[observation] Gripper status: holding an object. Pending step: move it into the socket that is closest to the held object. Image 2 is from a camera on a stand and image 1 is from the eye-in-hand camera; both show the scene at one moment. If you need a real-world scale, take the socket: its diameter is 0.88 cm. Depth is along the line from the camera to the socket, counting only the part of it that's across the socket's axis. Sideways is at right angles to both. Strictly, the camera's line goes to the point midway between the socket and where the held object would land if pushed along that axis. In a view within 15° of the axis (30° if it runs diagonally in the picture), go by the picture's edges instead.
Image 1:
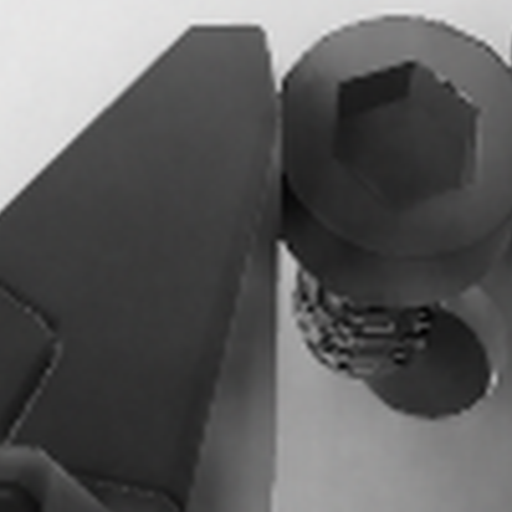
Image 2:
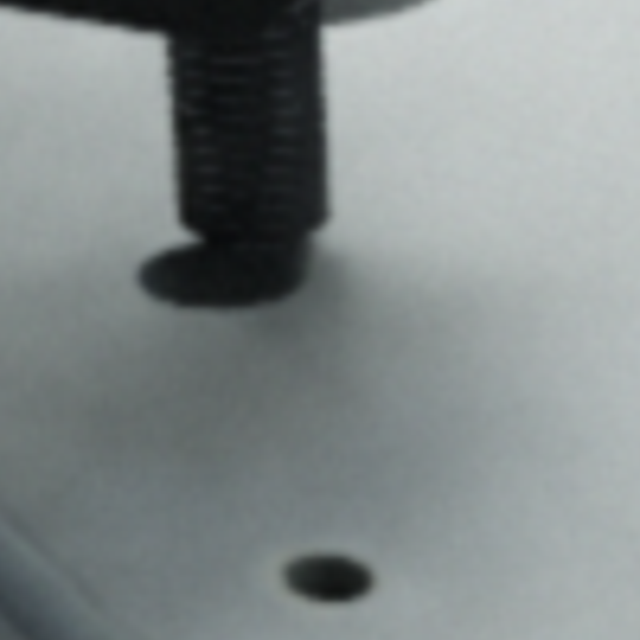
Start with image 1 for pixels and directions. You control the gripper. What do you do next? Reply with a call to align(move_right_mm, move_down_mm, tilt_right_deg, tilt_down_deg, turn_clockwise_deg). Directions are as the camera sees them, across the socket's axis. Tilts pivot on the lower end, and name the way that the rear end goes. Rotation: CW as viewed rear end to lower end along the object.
align(4.0, 1.5, -3, 5, 0)
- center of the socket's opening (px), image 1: [428, 341]
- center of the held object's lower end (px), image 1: [362, 310]
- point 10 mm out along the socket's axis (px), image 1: [438, 303]
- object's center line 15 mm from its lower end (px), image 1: [382, 223]
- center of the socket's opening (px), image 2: [220, 272]
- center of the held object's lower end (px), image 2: [252, 217]
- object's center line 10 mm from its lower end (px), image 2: [244, 73]
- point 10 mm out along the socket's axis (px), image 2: [196, 124]
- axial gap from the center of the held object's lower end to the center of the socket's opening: 1.9 mm
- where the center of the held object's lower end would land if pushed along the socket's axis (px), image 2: [256, 243]
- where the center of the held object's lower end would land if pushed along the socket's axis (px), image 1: [361, 317]
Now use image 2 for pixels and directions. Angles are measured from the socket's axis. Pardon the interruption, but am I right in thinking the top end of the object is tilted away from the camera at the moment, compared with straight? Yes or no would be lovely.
No
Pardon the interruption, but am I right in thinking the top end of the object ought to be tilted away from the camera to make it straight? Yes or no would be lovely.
Yes
